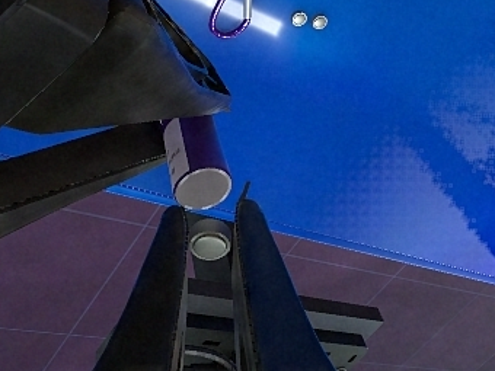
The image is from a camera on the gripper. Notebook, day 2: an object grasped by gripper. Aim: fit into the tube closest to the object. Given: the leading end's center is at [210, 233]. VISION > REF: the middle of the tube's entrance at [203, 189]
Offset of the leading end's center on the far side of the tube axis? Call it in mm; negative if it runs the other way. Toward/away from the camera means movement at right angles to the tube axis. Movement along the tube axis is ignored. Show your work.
Leading end at [210, 233], tube at [203, 189]
Gap along the axis ≈ 5.9 mm
Pushed straight in, it lands at [204, 209]
Its miss has a component of 19.6 px away from the camera
Scale that way ≈ 3.12 px/mm
Offset = 19.6 / 3.12 = 6.3 mm
Answer: 6.3
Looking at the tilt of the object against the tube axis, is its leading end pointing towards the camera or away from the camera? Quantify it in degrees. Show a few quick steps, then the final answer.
Leading end at [210, 233]
10 mm back along its center line: [209, 279]
If it were straight, that would be at [220, 280]
The difference has a component of 3.0 px towards the camera
At about 3.13 px/mm, that's 3.0 / 3.13 = 1.0 mm
Its tail end leans asin(1.0 / 10) = 6° that way, so its leading end points away from the camera
Answer: away, 6°
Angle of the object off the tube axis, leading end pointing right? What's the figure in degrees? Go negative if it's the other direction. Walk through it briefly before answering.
Leading end at [210, 233]
10 mm back along its center line: [209, 279]
If it were straight, that would be at [220, 280]
The difference has a component of 10.3 px left
At about 5.36 px/mm, that's 10.3 / 5.36 = 1.9 mm
Its tail end leans asin(1.9 / 10) = 11° that way, so its leading end points right
Answer: 11
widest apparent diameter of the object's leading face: 42 px
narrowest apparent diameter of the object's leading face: 30 px
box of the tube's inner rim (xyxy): [178, 170, 228, 207]
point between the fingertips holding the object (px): [211, 222]
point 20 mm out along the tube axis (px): [224, 281]
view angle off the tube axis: 51°
